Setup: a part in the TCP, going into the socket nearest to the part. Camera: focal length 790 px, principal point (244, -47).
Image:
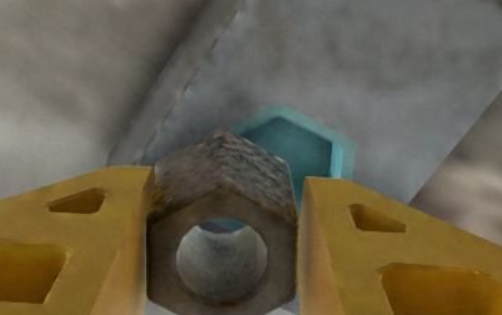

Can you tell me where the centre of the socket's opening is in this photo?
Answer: (275, 178)
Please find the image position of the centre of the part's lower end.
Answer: (221, 198)
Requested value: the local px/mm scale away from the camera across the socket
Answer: 5.9
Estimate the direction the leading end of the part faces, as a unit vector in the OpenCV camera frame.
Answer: [-0.03, -0.20, 0.98]
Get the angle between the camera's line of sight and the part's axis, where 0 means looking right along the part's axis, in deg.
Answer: 29
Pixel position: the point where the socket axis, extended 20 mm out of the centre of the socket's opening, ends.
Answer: (286, 288)
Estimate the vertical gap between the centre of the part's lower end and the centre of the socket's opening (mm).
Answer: 7.0
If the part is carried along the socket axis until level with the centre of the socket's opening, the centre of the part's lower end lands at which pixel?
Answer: (221, 165)
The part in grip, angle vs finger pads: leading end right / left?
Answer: left
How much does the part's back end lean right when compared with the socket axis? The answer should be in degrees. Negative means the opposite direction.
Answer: 1
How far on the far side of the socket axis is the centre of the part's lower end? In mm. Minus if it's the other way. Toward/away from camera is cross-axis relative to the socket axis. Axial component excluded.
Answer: -2.7
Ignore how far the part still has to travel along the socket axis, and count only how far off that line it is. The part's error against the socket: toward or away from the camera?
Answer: Toward
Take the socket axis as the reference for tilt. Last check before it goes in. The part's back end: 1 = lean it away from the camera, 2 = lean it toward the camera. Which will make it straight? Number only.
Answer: 1
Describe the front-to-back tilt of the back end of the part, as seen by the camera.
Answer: Leaning toward the camera
